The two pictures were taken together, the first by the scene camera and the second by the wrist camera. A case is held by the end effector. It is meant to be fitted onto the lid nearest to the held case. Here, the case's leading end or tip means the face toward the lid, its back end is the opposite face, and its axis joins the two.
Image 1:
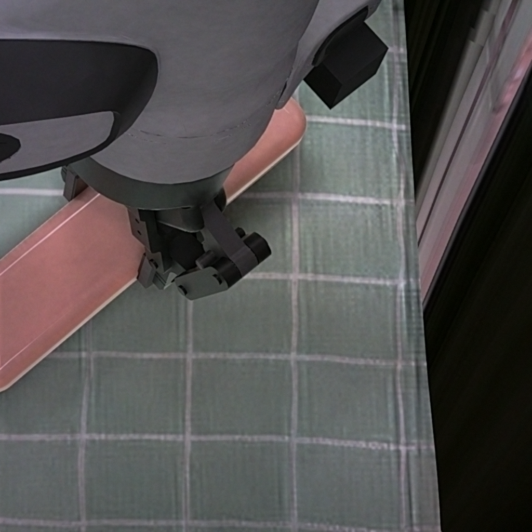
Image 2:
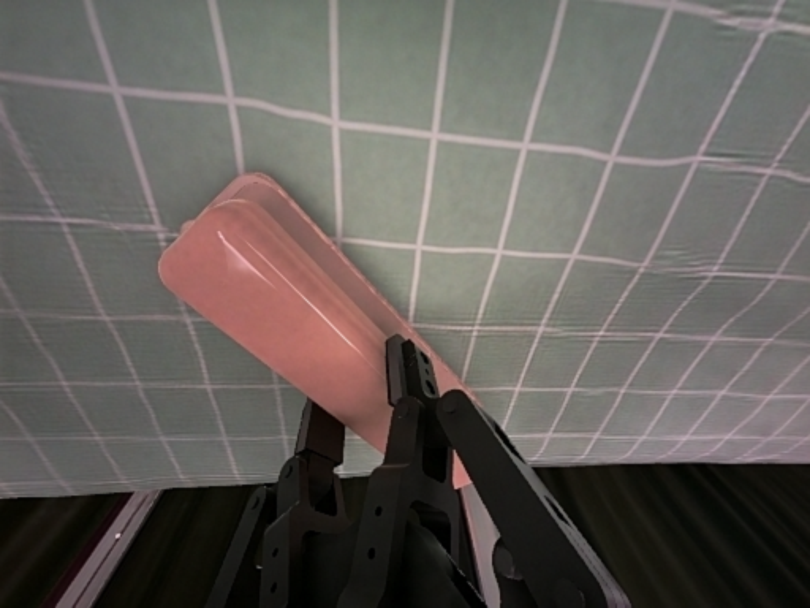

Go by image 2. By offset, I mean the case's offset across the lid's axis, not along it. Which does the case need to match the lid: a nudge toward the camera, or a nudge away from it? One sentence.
It needs a nudge toward the camera.
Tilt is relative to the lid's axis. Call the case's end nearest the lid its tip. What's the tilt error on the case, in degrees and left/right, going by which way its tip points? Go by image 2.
4° right
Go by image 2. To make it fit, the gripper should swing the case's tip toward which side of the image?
Left
